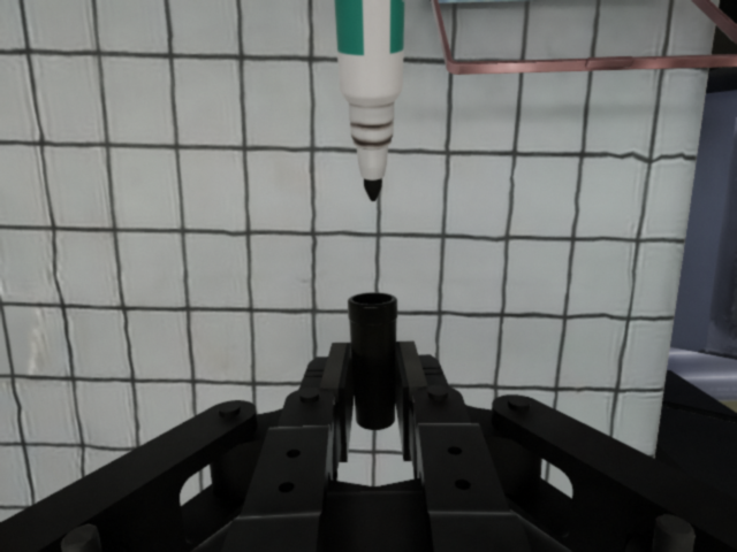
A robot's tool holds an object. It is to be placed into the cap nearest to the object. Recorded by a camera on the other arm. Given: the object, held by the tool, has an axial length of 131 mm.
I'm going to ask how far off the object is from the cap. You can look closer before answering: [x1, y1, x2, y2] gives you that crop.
[200, 80, 500, 380]
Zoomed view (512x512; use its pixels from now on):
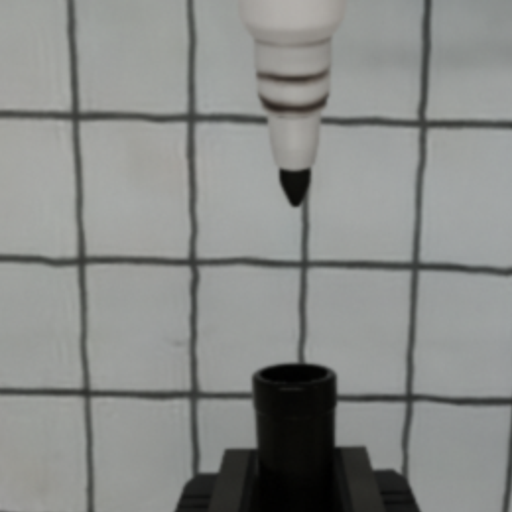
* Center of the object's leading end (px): [295, 205]
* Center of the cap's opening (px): [294, 373]
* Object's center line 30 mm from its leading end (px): [292, 25]
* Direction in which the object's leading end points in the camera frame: [0.02, 0.80, 0.59]
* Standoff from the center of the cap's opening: 31.6 mm
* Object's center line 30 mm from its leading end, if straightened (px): [291, 21]
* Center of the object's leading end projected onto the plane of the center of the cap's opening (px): [299, 380]
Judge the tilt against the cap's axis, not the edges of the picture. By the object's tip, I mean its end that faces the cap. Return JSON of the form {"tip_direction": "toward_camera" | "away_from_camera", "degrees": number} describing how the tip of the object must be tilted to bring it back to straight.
{"tip_direction": "toward_camera", "degrees": 23}
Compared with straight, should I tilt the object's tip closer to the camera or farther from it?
Closer to the camera.
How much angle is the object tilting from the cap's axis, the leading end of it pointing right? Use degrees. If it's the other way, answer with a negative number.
0
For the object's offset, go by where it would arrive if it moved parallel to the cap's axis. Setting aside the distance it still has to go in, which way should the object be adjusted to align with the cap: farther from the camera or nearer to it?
Farther
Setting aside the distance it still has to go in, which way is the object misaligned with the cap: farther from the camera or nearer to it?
Nearer
